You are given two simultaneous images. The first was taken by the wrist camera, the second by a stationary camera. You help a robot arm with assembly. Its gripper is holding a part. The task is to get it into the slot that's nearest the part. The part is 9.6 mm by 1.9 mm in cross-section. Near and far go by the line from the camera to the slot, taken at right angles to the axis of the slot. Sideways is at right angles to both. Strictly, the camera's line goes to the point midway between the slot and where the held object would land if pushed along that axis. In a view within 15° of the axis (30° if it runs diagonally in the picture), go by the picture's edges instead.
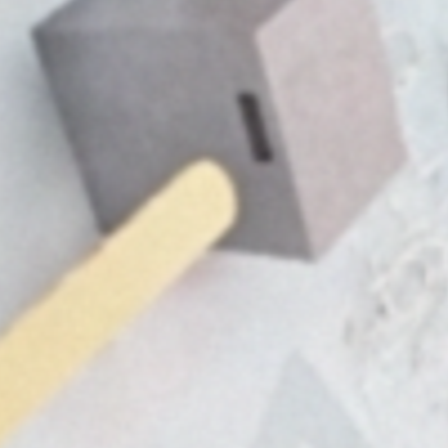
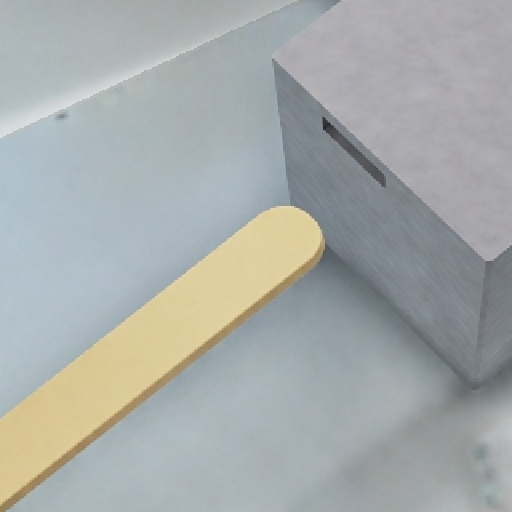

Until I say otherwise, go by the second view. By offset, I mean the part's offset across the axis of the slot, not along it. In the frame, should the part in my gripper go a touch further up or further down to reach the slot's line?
up
